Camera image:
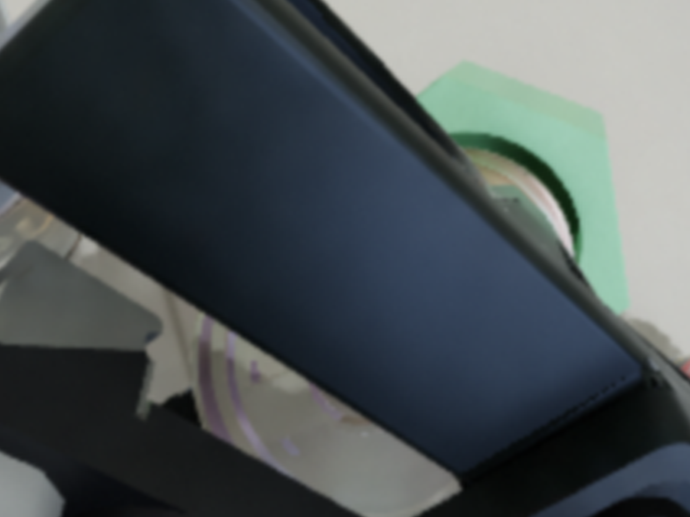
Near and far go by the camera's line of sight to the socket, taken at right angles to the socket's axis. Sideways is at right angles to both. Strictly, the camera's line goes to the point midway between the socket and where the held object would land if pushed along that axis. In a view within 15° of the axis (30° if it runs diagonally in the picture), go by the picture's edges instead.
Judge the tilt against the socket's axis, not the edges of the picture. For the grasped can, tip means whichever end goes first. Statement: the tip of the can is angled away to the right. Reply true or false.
true
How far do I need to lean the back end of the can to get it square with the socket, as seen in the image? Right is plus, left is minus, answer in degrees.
7°
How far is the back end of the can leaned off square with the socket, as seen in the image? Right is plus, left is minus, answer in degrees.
-7°
